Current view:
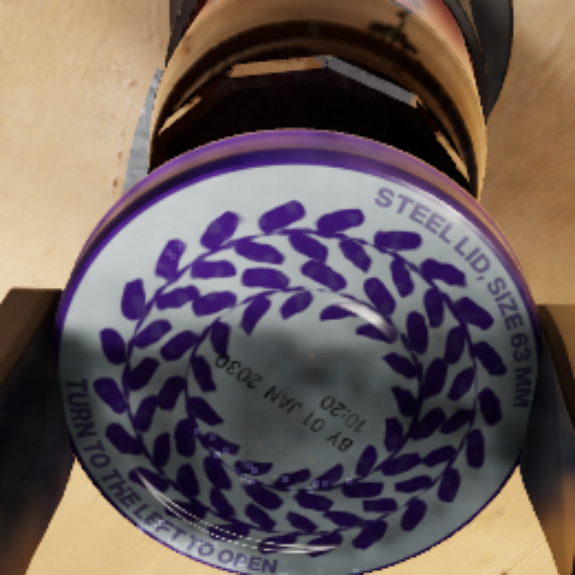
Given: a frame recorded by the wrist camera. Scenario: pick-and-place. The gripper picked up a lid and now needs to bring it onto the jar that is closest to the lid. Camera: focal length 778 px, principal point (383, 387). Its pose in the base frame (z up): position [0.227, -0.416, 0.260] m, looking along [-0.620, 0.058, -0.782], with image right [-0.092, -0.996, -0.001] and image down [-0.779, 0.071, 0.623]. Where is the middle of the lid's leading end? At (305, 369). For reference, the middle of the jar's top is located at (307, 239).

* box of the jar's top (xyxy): [139, 69, 471, 370]
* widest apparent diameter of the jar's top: 338 px
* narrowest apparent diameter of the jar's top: 298 px
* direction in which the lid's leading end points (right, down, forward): [-0.07, -0.50, 0.86]
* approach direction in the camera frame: [0.00, -0.62, 0.78]
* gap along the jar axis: 37 mm
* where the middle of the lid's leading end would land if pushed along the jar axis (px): (321, 244)

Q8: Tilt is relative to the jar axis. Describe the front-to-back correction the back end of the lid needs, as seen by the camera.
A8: Leaning away from the camera

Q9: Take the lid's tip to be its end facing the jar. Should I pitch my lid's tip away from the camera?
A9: No.

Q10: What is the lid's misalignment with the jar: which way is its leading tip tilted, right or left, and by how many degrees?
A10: Left, 2.5 degrees

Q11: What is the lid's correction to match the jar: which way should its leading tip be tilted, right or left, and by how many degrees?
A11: Right, 2.5 degrees

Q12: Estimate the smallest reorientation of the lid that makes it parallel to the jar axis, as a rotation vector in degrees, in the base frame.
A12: [-5, -8, 0]

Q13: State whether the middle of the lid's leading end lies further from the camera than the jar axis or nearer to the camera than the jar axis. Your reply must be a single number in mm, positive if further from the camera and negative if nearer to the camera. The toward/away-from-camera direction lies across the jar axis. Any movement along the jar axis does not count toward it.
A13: 1

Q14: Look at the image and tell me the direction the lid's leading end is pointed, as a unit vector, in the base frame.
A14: [-0.14, 0.08, -0.99]

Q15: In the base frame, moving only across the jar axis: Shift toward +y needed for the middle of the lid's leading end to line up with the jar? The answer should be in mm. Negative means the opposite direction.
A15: 2
